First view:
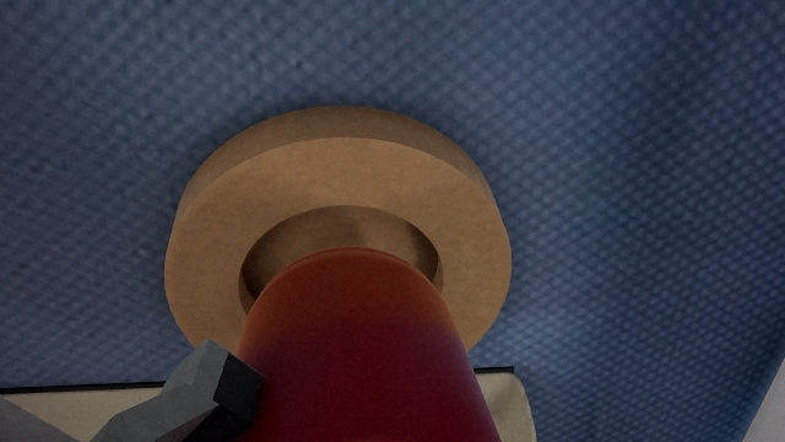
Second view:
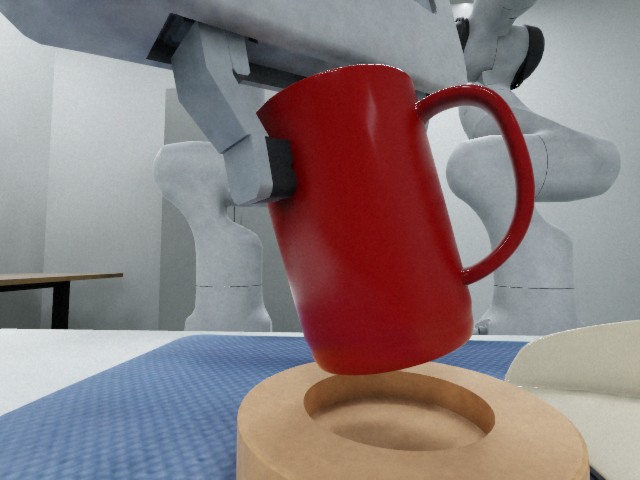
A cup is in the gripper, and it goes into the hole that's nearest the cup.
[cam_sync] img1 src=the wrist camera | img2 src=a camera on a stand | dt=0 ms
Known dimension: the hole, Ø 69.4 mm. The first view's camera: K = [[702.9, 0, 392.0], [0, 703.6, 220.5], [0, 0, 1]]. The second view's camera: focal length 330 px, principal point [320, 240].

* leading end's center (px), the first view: [349, 332]
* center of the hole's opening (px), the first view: [342, 288]
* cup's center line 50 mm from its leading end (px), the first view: [355, 435]
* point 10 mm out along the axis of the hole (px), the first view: [343, 309]
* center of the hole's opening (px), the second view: [393, 399]
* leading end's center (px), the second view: [392, 343]
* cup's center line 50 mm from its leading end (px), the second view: [358, 221]
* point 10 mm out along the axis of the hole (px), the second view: [393, 373]
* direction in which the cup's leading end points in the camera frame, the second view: [0.26, 0.96, -0.08]
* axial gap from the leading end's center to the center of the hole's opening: 20.8 mm
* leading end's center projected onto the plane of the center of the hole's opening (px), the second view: [392, 398]
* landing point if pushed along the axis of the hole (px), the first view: [345, 288]
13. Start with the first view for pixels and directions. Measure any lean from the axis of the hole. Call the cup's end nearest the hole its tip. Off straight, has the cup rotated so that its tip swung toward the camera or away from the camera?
Away from the camera
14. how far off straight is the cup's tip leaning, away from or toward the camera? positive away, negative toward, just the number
+14.8°
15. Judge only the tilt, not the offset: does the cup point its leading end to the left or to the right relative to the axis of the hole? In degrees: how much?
right, 0.3 degrees
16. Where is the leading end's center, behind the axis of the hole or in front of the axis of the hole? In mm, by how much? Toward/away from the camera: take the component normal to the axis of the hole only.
in front, 0.1 mm
